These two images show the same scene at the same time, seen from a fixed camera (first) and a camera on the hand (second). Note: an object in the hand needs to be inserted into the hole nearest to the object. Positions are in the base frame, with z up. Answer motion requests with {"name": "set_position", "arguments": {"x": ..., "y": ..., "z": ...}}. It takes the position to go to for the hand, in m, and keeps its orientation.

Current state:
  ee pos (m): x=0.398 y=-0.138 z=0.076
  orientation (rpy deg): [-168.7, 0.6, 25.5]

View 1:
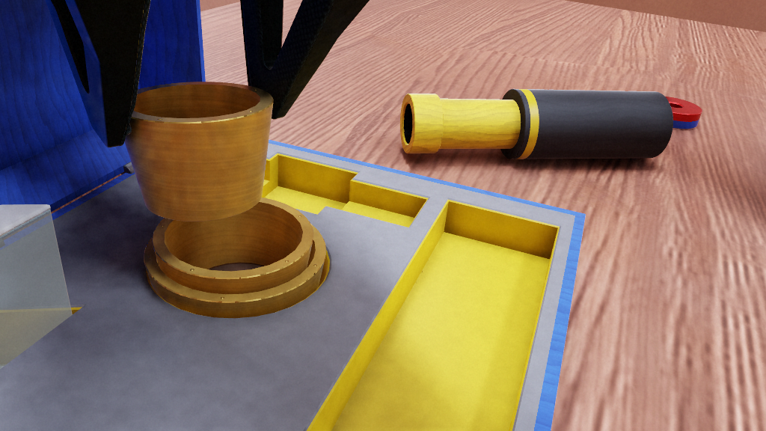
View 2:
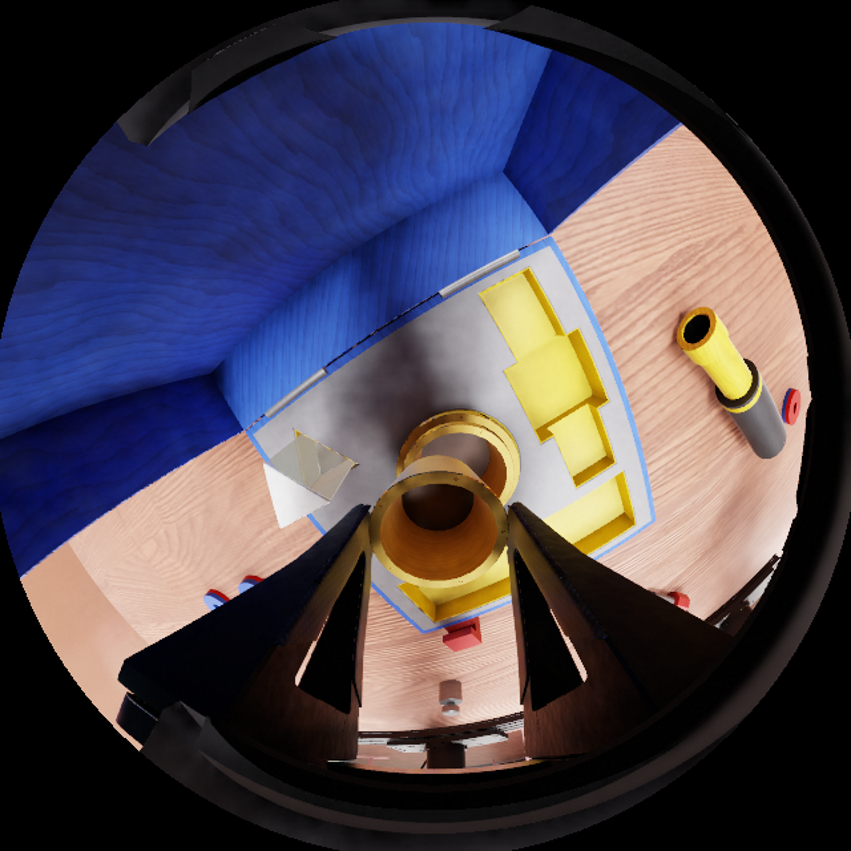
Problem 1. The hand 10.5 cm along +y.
{"name": "set_position", "arguments": {"x": 0.398, "y": -0.033, "z": 0.076}}
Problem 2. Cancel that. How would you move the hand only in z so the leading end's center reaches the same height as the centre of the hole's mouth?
{"name": "set_position", "arguments": {"x": 0.398, "y": -0.138, "z": 0.061}}
